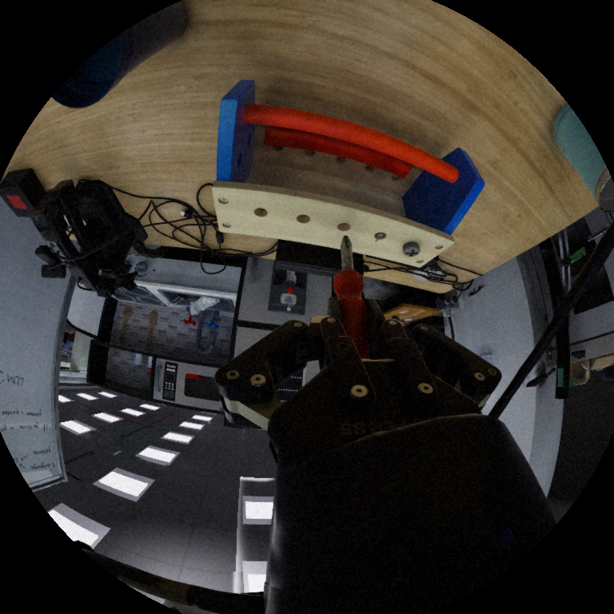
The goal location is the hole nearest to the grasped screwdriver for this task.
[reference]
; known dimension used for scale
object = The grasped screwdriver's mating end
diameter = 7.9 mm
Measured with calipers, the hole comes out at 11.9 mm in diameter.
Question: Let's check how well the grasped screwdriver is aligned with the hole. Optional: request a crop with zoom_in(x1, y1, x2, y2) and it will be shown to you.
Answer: zoom_in(290, 200, 390, 300)
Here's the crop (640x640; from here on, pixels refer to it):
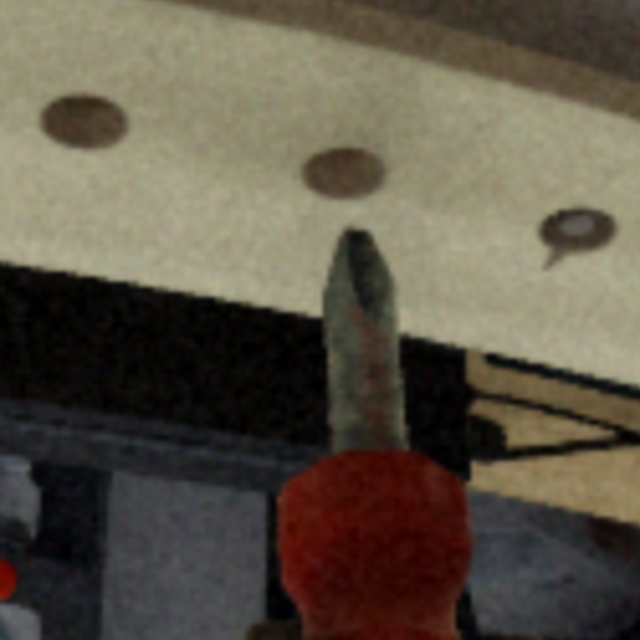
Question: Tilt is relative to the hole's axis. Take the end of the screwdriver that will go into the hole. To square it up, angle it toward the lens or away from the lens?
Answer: Toward the lens
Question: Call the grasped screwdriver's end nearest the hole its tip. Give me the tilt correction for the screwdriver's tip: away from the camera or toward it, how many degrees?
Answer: Toward the camera, 13°
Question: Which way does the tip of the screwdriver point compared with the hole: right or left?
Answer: Left
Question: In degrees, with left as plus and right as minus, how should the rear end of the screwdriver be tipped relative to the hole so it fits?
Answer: +2°
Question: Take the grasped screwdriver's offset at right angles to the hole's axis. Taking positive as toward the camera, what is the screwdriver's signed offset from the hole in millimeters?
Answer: -3.7 mm
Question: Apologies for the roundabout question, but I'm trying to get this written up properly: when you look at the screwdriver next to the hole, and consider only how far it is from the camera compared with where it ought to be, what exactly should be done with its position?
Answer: Move it closer to the camera
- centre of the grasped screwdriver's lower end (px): (354, 236)
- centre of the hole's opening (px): (344, 175)
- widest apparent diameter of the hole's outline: 80 px
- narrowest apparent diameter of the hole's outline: 48 px
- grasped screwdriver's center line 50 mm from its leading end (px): (372, 495)
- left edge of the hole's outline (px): (304, 175)
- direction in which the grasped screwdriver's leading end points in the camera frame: [0.06, -0.86, 0.50]
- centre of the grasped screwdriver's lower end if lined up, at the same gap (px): (345, 222)
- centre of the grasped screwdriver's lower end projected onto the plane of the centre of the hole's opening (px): (353, 189)
